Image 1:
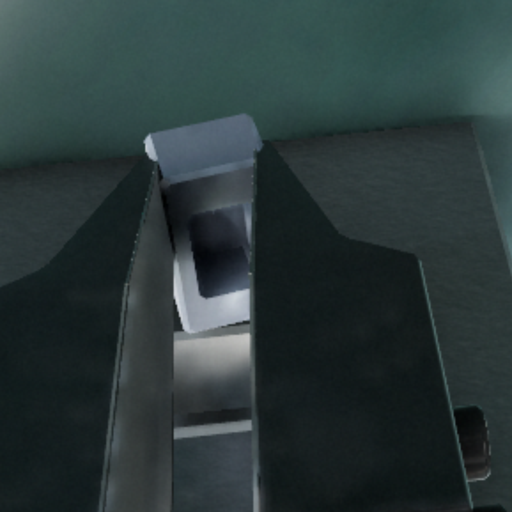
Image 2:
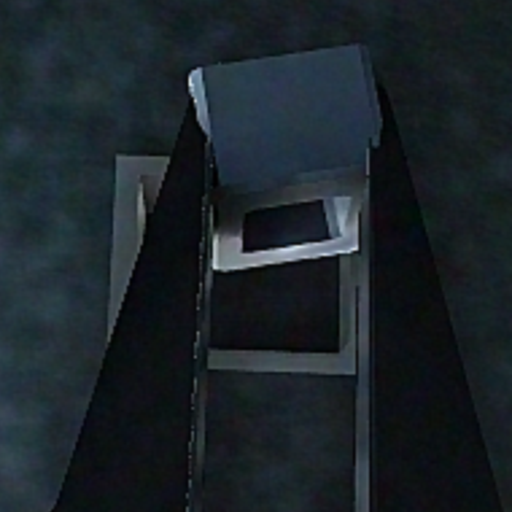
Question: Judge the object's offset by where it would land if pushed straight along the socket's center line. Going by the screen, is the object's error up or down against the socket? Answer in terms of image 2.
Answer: The error is up on the screen.

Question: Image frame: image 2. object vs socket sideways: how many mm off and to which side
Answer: 2 mm, right

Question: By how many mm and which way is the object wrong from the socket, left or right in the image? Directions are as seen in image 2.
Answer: 2 mm right

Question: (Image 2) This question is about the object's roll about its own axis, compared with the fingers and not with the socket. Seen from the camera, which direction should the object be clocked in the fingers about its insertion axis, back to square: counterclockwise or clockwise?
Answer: clockwise

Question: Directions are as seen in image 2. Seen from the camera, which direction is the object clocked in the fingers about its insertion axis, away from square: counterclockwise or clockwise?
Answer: counterclockwise

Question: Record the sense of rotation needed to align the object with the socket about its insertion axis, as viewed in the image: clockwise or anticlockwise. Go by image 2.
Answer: clockwise

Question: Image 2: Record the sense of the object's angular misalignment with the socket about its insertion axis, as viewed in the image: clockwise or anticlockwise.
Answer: anticlockwise

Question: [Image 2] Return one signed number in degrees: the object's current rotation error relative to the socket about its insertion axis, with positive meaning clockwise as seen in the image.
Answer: -11.1
